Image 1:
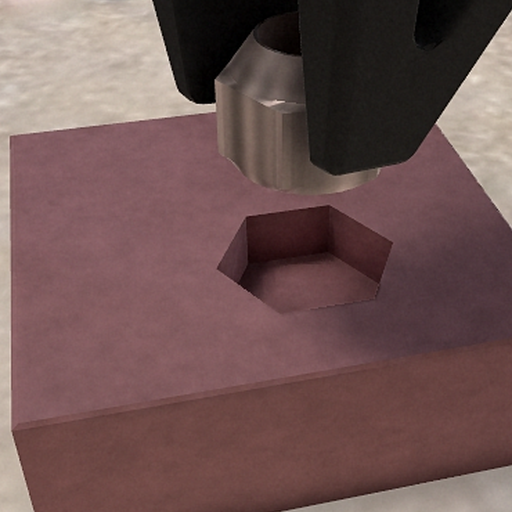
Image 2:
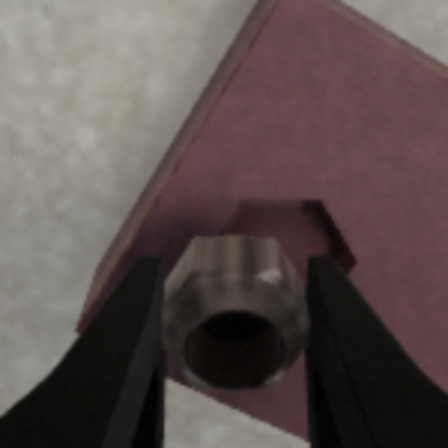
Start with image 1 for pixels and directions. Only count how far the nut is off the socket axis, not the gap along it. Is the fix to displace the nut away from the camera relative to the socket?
Yes
